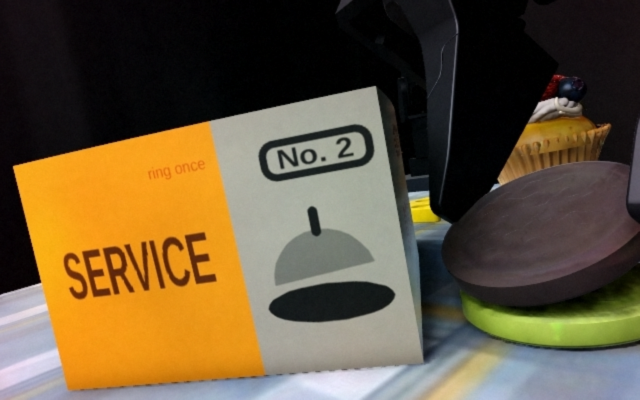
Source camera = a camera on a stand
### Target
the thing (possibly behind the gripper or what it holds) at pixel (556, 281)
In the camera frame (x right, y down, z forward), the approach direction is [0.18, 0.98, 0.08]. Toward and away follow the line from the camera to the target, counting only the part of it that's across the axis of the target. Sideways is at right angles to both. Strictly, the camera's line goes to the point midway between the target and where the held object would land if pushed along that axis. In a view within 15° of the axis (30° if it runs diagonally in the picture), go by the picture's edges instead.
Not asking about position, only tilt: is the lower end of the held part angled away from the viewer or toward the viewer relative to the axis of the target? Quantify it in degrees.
21° away
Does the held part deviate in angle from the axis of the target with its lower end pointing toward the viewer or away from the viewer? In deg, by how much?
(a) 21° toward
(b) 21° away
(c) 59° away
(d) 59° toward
b
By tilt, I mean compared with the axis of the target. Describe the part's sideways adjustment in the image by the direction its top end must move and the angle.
Right, 14°
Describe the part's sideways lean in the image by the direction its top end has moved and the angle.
Left, 14°
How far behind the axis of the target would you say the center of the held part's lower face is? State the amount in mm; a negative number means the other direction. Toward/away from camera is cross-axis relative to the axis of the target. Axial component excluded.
-3
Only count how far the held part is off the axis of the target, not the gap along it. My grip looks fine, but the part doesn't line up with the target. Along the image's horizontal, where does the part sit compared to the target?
To the left of it.
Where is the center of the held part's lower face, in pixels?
[544, 238]
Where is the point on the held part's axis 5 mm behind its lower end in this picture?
[536, 221]
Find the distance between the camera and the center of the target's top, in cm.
11.8 cm
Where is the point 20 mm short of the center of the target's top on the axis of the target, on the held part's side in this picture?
[544, 197]
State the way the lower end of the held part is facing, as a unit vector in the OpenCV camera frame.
[0.53, 0.80, 0.27]
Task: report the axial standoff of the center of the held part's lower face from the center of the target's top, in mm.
11
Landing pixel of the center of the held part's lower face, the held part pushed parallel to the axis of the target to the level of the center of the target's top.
[551, 285]
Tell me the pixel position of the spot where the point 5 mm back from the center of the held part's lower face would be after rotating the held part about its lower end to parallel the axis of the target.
[541, 216]
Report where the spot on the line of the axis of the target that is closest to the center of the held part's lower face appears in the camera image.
[550, 235]
